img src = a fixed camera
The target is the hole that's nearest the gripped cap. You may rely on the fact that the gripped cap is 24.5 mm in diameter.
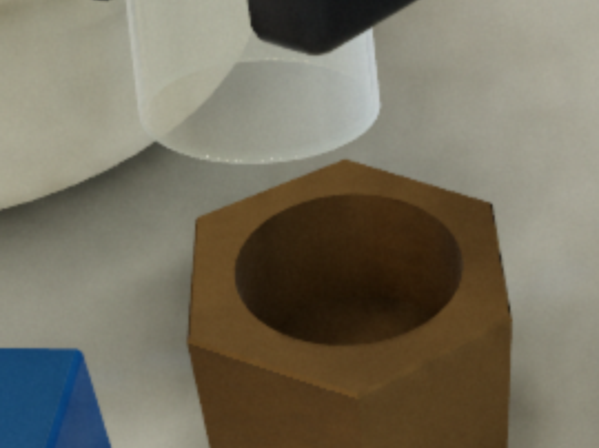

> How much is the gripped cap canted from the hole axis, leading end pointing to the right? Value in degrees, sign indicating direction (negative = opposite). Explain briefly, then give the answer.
Leading end at (262, 107)
10 mm back along its center line: (253, 20)
If it were straight, that would be at (251, 27)
The difference has a component of 1.6 px to the right
At about 10.28 px/mm, that's 1.6 / 10.28 = 0.2 mm
Its upper end leans asin(0.2 / 10) = 1° that way, so its leading end points to the left
Answer: -1

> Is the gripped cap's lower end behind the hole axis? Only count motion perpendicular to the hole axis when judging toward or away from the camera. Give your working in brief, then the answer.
Leading end at (262, 107), hole at (350, 265)
Gap along the axis ≈ 27.0 mm
Pushed straight in, it lands at (286, 288)
Its miss has a component of 17.1 px toward the viewer
Scale that way ≈ 5.56 px/mm
Offset = 17.1 / 5.56 = 3.1 mm
Answer: No

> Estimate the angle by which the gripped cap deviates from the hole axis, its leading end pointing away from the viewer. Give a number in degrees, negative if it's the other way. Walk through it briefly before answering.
Leading end at (262, 107)
10 mm back along its center line: (253, 20)
If it were straight, that would be at (251, 27)
The difference has a component of 8.4 px away from the viewer
At about 5.39 px/mm, that's 8.4 / 5.39 = 1.6 mm
Its upper end leans asin(1.6 / 10) = 9° that way, so its leading end points toward the viewer
Answer: -9

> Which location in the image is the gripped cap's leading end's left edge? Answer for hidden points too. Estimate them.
(139, 113)

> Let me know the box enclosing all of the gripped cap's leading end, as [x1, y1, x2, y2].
[139, 58, 379, 164]

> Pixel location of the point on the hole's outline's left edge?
(234, 276)

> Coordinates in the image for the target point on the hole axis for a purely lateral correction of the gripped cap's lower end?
(335, 86)
